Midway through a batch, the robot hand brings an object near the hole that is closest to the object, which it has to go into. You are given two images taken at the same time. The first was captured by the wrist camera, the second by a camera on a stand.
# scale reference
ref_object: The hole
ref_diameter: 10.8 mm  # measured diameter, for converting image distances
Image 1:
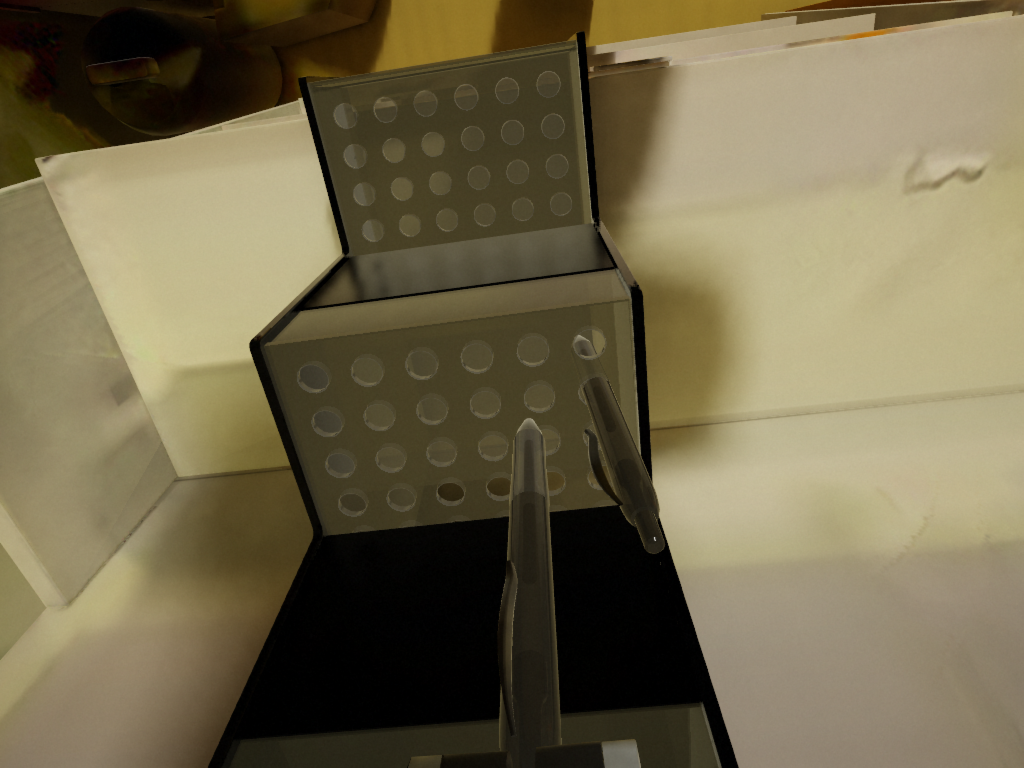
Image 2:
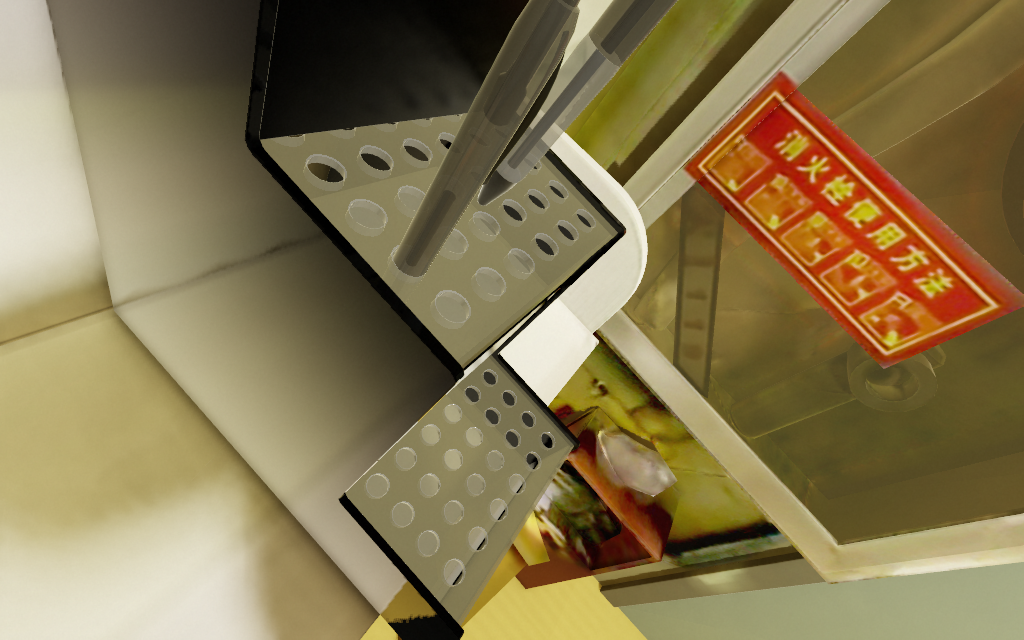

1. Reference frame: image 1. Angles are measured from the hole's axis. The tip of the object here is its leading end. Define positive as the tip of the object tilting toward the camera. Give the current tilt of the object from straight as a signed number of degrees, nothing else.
-6
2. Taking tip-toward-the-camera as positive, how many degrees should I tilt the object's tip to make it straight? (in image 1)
6 degrees
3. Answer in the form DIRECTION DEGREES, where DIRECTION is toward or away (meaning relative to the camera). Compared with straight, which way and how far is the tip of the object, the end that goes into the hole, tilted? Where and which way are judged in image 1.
away 6
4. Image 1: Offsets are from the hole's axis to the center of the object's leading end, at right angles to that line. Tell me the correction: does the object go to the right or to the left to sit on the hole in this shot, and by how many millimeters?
To the right, 4 millimeters
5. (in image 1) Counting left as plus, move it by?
-4 mm
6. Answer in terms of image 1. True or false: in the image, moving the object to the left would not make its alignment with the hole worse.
False
